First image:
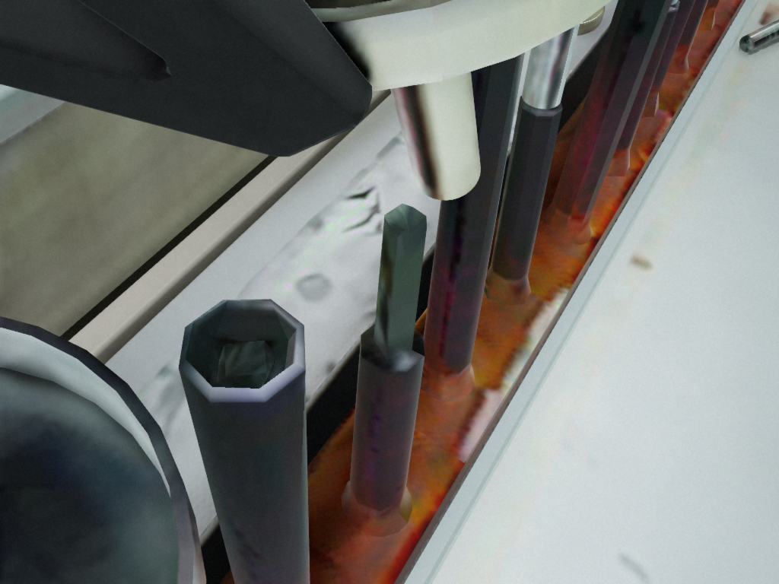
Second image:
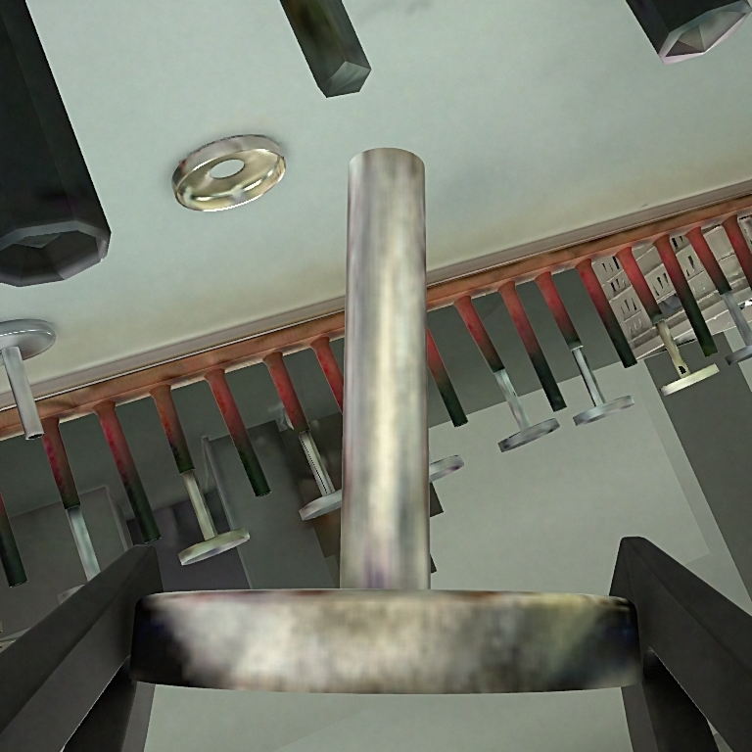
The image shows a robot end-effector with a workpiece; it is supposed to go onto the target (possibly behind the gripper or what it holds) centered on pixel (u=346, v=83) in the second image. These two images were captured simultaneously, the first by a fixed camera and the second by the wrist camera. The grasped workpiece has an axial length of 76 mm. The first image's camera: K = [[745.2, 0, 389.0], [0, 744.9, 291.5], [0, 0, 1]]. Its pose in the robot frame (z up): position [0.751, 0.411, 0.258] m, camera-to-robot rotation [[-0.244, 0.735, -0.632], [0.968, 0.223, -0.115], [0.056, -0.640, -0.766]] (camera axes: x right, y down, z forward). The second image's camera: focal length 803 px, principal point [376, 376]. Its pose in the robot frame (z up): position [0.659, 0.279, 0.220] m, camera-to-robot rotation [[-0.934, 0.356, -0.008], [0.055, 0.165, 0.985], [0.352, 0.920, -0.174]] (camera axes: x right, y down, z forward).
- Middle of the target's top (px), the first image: [406, 217]
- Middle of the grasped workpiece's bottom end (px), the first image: [446, 170]
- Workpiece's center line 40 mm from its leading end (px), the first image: [418, 17]
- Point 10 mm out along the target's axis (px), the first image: [409, 179]
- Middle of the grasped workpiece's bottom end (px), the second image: [386, 169]
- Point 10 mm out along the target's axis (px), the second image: [369, 139]
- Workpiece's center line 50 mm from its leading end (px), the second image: [385, 478]
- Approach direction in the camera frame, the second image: [-0.35, -0.92, 0.17]
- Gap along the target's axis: 12.7 mm
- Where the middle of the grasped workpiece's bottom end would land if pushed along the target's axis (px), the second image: [358, 101]
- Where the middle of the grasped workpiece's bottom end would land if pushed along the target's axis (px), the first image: [439, 219]
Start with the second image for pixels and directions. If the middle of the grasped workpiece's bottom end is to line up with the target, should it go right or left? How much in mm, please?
Left, 0.7 mm
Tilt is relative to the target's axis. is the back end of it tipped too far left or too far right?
left
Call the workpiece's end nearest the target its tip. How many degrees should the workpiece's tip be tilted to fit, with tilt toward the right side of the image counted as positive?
-19°
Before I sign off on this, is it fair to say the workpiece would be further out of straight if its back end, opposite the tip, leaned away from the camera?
No
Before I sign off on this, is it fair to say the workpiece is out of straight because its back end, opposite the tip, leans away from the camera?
No
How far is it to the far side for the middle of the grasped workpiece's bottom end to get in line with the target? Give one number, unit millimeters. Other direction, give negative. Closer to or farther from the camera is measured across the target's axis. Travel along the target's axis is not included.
-6.6
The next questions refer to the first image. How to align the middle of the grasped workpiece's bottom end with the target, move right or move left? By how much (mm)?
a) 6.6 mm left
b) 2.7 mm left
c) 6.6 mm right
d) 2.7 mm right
a
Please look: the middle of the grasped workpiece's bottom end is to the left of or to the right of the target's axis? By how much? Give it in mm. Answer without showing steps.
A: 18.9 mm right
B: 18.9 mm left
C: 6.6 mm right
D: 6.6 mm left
C
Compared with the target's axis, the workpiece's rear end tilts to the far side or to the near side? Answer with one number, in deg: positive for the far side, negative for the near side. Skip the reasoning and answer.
-19
